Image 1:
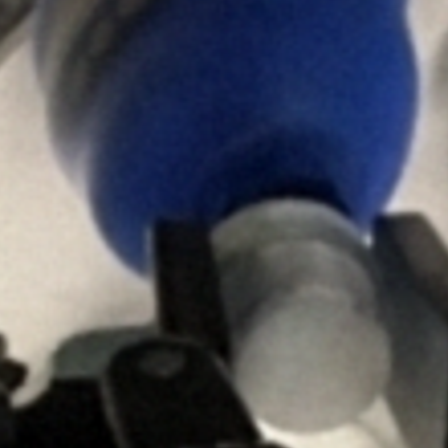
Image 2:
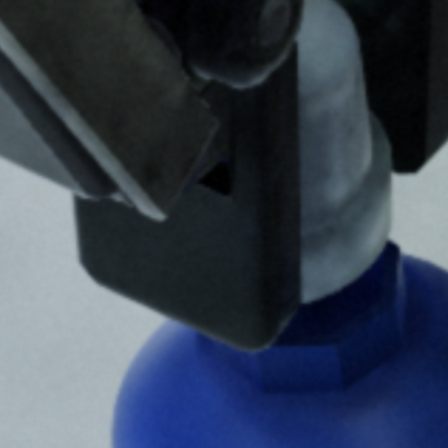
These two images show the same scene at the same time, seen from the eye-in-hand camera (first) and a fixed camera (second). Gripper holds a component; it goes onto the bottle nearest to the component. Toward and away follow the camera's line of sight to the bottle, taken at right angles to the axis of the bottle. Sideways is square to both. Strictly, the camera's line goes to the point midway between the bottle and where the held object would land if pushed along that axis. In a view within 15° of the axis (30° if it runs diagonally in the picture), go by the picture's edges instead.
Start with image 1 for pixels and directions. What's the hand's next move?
Swing the component's back end 6° away from the viewer, pivoting on its leading end. Shift the component 3 mm to the right and 4 mm toward the viewer. Then slide it straight on.
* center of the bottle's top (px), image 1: (283, 236)
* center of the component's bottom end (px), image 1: (281, 282)
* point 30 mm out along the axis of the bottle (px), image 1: (337, 359)
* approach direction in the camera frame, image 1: [-0.13, -0.48, 0.87]
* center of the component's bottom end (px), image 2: (264, 221)
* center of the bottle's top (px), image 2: (303, 276)
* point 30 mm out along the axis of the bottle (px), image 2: (263, 47)
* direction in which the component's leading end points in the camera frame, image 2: [-0.02, 0.69, 0.73]
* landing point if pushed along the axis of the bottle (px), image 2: (271, 255)
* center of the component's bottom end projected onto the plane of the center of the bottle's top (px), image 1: (274, 265)
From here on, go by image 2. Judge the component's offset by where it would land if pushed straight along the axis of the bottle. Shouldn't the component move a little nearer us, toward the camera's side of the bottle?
Yes
